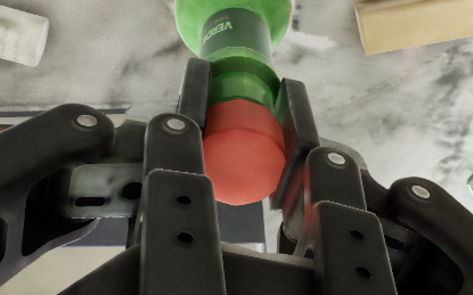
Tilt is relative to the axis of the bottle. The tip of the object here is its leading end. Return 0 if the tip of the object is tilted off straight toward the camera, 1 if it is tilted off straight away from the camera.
1
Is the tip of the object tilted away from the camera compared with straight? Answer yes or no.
yes
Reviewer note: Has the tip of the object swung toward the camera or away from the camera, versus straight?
The tip has swung 4° away from the camera.
